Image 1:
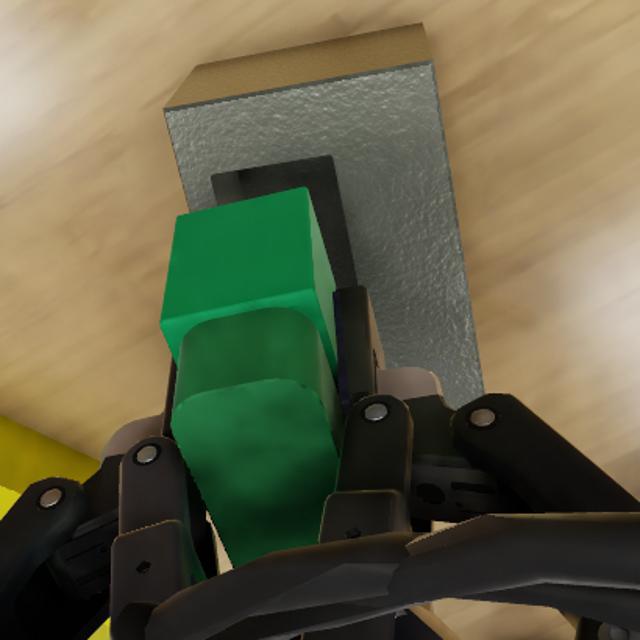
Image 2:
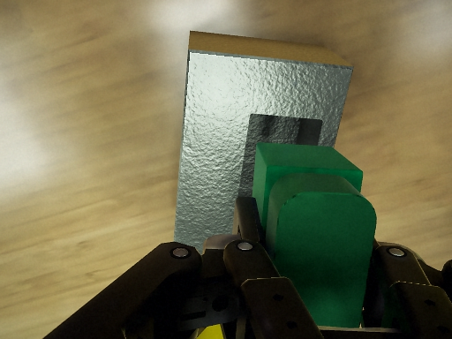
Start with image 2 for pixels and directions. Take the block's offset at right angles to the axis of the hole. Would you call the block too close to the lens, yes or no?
No
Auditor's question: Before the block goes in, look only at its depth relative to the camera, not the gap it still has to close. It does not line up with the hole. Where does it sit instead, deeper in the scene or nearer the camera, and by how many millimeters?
Deeper in the scene, 4.5 mm
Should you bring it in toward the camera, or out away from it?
In toward the camera
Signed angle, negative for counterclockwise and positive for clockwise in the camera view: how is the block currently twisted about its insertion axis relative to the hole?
-3°
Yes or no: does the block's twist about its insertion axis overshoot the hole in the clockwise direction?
No
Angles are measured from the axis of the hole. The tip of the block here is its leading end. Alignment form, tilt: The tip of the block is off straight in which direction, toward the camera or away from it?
The tip is off straight by 12° away from the camera.
